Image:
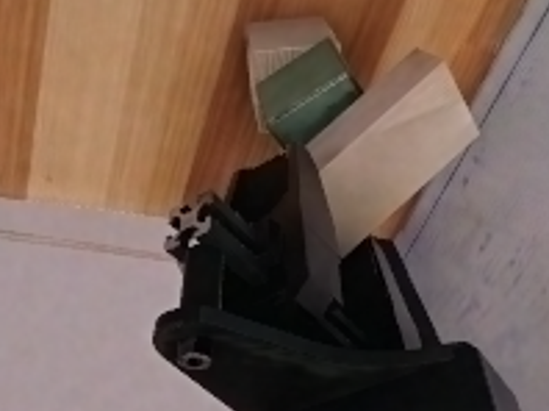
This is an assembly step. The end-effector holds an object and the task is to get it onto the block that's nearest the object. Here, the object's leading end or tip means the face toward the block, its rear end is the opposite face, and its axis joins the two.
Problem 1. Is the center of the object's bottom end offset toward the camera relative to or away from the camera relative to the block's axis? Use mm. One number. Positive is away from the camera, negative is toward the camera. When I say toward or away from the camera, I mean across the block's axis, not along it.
7.7
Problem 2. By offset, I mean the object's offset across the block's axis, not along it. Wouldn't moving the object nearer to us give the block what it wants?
Yes
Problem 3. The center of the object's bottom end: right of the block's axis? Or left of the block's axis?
left
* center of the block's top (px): (330, 133)
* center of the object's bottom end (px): (323, 184)
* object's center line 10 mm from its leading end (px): (339, 200)
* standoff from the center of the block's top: 12.6 mm
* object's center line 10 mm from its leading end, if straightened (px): (330, 204)
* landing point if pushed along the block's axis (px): (314, 162)
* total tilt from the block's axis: 16°
